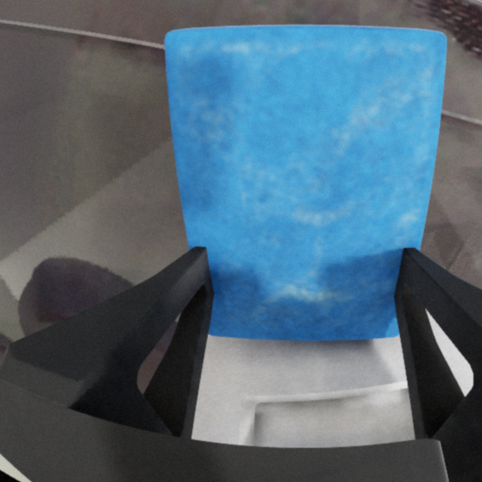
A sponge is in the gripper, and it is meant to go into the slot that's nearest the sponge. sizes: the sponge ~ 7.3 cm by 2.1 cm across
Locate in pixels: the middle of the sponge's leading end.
(303, 323)

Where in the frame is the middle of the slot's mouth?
(338, 422)

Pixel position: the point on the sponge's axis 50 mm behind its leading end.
(304, 216)

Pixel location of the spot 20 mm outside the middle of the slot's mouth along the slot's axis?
(327, 416)

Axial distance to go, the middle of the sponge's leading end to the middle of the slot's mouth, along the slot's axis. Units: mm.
Can't tell exactly from nearly end-on: about 1 to 16 mm. A side view would help.

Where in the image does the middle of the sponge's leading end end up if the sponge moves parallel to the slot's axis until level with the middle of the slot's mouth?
(310, 333)

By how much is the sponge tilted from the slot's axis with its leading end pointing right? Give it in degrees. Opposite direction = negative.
-15

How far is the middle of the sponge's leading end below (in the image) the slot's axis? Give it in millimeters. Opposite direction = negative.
-39.5

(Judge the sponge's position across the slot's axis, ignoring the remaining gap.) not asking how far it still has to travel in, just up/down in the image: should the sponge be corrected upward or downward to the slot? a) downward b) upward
a

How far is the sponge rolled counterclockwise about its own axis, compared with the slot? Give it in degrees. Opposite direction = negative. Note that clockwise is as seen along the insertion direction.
1

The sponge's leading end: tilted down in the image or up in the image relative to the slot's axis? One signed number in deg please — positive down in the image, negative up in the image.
19

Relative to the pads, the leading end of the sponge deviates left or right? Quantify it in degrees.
0°
